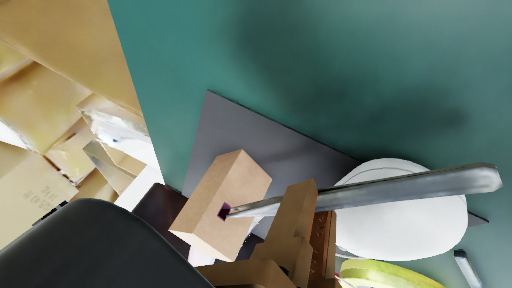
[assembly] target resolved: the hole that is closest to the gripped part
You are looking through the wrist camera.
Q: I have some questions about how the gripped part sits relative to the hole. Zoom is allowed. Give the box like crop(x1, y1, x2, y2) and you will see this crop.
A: crop(180, 160, 280, 260)
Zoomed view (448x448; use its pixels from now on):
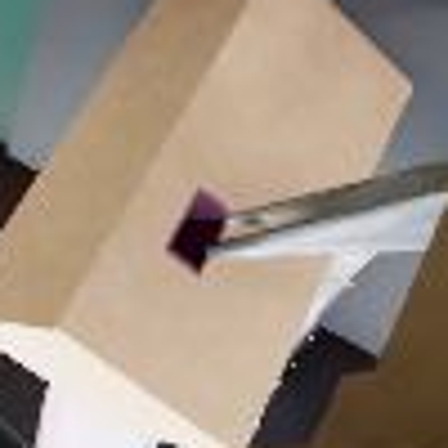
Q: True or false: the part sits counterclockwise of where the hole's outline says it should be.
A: False.
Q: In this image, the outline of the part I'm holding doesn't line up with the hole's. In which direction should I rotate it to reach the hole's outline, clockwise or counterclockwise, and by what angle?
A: Counterclockwise, 11°.
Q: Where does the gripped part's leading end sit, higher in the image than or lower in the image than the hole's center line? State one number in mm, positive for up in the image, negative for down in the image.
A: -0.5
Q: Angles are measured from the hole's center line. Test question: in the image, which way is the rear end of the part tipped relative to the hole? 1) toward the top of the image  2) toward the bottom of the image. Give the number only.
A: 1
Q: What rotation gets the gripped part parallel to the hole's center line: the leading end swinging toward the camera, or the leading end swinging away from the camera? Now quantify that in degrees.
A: 4° away
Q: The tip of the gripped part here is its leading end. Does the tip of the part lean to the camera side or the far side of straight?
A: It leans to the camera side, by 4°.
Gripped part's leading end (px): (218, 235)
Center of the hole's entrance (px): (199, 231)
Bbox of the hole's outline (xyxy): [169, 192, 228, 271]
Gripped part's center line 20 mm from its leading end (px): (311, 222)
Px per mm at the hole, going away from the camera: 5.5
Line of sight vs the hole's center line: 34°
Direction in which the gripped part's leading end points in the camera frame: [-0.70, 0.27, 0.66]
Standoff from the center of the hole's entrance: 4.9 mm
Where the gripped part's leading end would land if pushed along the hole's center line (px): (200, 235)
